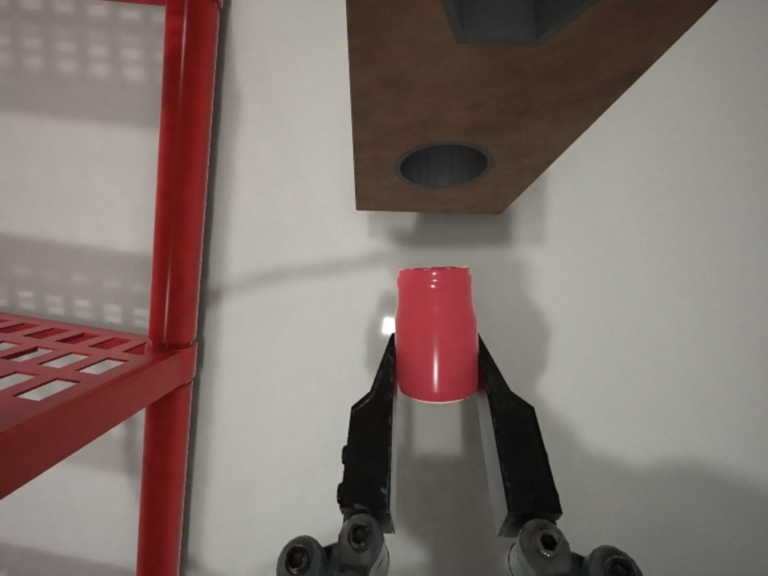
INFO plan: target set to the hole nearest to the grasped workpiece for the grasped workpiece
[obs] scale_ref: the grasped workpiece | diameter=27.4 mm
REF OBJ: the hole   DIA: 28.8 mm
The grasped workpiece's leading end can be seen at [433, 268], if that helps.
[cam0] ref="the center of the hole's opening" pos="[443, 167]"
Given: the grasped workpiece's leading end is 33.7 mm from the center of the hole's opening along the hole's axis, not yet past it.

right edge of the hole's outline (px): [487, 165]
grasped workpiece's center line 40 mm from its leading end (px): [437, 385]
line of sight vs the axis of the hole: 63 deg
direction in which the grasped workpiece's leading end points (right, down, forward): [-0.05, -1.00, -0.08]
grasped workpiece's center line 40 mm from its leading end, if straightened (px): [435, 392]
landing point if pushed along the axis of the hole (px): [432, 173]
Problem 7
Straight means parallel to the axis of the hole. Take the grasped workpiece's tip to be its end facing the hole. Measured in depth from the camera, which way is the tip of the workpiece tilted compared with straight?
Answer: Toward the camera
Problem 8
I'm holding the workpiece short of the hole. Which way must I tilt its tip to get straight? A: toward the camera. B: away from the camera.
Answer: B
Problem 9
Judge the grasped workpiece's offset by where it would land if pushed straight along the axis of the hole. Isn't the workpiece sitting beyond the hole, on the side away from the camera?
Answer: Yes
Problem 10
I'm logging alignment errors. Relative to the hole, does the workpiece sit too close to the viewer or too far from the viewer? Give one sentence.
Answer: It sits too far from the viewer.
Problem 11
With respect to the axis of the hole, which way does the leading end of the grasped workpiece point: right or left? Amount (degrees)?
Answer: left, 1 deg
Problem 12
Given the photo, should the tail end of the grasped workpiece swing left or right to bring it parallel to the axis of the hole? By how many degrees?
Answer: left, 1 deg
